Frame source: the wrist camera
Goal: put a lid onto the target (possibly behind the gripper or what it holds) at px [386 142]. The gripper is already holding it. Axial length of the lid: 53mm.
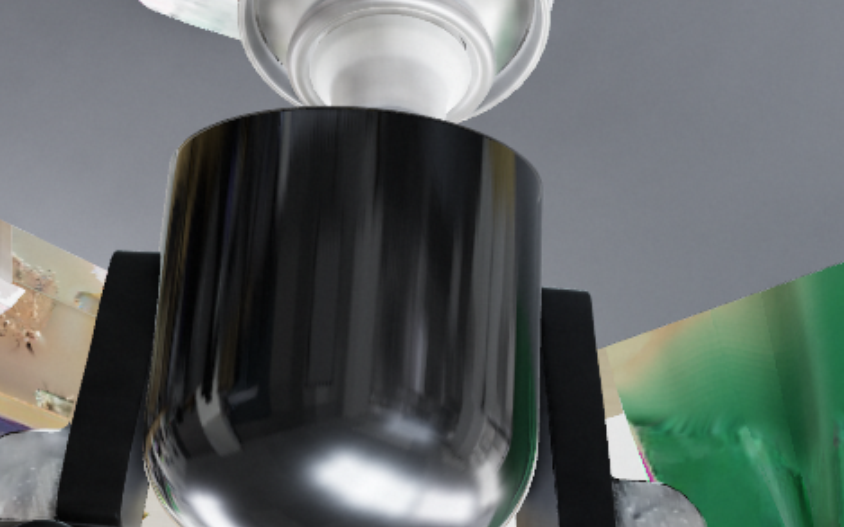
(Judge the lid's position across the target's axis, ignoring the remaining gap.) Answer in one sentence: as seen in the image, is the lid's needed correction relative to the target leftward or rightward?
Its needed correction is rightward.
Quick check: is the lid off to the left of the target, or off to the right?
It's off to the left.
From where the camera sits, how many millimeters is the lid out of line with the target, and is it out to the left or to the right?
4.2 mm, to the left
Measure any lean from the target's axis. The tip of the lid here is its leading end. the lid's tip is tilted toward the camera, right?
yes
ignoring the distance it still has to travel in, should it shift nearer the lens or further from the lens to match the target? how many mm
further from the lens, 0.8 mm
